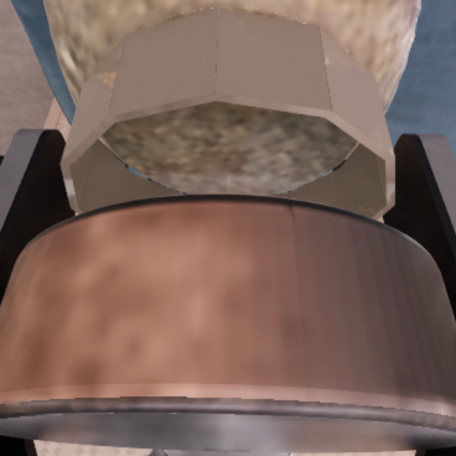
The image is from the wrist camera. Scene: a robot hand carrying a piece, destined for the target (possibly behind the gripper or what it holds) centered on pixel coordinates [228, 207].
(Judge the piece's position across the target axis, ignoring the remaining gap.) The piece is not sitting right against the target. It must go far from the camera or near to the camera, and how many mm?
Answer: Near to the camera, by 3.0 mm.
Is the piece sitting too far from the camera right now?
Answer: Yes
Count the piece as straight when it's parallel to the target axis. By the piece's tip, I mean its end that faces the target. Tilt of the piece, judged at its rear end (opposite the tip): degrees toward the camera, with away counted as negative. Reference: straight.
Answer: 3°
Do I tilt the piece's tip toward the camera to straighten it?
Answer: Yes.
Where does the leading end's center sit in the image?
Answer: (226, 295)
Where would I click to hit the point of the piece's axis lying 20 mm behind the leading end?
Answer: (223, 438)
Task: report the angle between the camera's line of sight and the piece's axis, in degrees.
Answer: 71°
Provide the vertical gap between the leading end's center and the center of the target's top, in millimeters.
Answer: 15.2 mm
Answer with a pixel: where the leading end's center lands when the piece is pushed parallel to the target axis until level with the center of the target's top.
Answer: (228, 214)
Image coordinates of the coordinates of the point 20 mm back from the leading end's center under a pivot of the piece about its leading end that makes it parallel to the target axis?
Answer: (222, 438)
